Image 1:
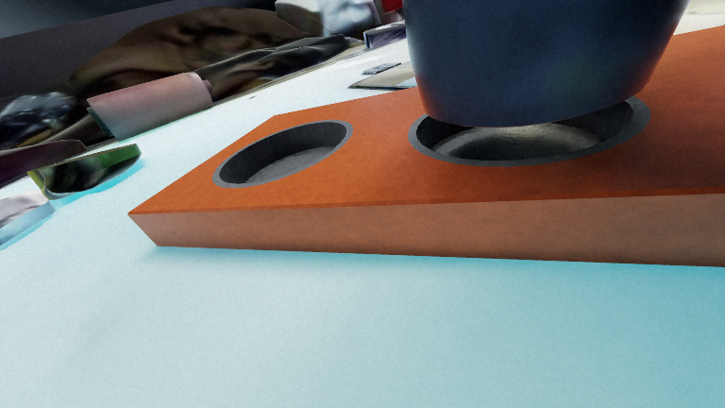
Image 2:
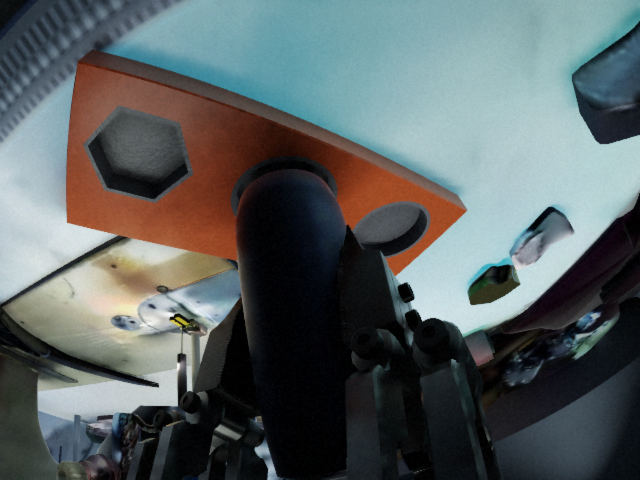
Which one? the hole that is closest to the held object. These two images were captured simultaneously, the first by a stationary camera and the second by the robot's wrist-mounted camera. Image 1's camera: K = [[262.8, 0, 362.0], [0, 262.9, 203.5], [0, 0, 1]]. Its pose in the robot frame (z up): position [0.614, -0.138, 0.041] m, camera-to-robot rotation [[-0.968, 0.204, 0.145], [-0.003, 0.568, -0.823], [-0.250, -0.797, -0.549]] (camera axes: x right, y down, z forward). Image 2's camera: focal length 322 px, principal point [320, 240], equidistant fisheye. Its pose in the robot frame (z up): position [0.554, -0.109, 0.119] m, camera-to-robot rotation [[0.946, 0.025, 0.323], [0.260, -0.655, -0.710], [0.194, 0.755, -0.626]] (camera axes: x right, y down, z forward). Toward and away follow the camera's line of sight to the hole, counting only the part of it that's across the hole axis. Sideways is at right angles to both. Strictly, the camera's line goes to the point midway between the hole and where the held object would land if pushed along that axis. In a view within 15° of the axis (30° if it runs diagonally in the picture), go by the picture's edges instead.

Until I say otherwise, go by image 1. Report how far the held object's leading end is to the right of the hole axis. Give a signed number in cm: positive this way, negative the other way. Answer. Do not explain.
0.15
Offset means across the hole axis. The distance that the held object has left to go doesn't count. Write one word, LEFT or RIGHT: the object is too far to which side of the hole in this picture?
RIGHT
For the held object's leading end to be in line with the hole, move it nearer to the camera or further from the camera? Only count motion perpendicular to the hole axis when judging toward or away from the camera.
further
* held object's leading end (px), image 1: [515, 96]
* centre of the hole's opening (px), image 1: [507, 116]
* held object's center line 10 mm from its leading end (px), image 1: [519, 45]
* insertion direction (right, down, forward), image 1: [0.25, 0.80, 0.55]
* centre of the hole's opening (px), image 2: [284, 200]
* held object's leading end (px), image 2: [285, 204]
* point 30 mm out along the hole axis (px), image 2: [294, 252]
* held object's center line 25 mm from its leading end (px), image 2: [294, 249]
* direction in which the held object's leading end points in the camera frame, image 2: [-0.19, -0.76, 0.63]
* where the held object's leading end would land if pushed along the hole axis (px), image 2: [284, 196]
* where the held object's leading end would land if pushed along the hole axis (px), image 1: [514, 118]
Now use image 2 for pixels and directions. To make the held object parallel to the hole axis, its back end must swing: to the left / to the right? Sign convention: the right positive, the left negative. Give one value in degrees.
0
